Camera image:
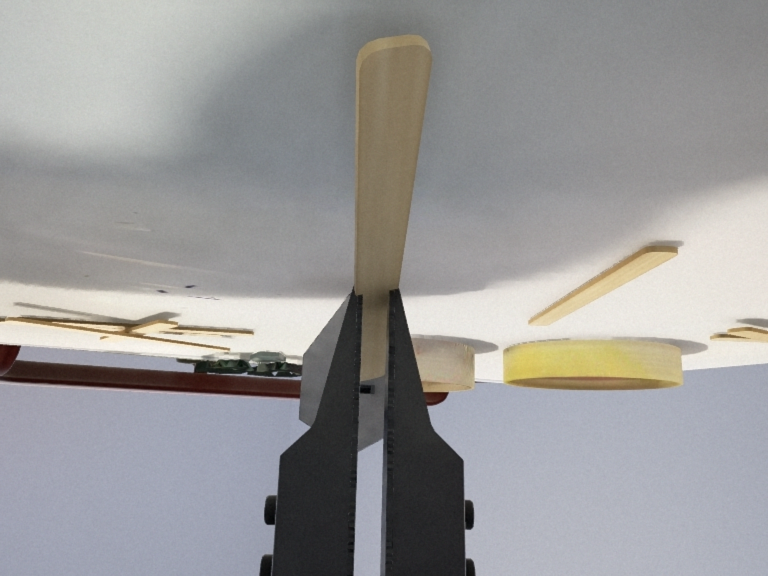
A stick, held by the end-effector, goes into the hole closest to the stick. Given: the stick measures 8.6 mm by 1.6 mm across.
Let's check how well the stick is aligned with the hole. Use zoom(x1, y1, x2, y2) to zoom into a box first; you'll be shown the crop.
zoom(320, 300, 420, 400)
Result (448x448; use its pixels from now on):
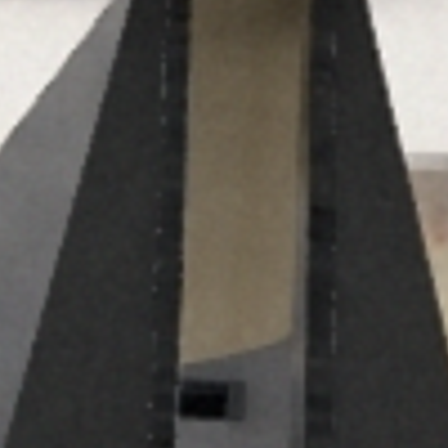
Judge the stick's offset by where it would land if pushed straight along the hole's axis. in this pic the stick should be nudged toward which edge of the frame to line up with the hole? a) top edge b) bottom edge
b
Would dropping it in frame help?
Yes
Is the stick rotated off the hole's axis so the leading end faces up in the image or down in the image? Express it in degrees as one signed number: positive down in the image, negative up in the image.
14
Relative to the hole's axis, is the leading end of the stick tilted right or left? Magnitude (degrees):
0°
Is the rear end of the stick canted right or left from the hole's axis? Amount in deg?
0°
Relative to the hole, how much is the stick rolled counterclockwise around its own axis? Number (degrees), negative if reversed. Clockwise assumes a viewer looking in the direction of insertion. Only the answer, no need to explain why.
15
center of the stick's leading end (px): (221, 343)
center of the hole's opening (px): (162, 397)
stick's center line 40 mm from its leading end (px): (243, 69)
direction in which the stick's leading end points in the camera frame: [-0.05, 0.46, 0.89]
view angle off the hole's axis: 4°
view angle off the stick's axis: 19°
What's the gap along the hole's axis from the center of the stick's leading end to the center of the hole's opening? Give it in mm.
Unclear when looking along the axis: roughly 22 to 42 mm. A look from the side would help.
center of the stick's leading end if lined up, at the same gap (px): (161, 371)
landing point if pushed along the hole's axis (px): (215, 373)
